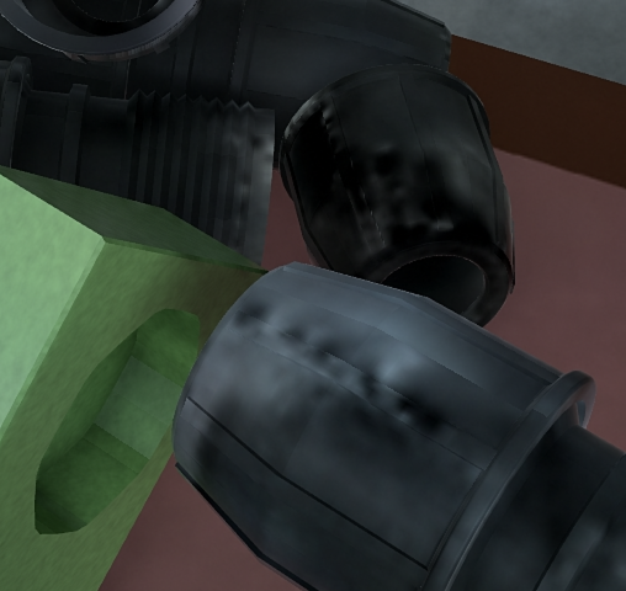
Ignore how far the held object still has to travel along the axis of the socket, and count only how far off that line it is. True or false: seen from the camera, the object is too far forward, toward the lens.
True
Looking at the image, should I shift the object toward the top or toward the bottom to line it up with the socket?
Shift it toward the bottom of the image.
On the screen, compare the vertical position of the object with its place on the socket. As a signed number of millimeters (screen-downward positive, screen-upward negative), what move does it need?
+17 mm
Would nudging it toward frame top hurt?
Yes
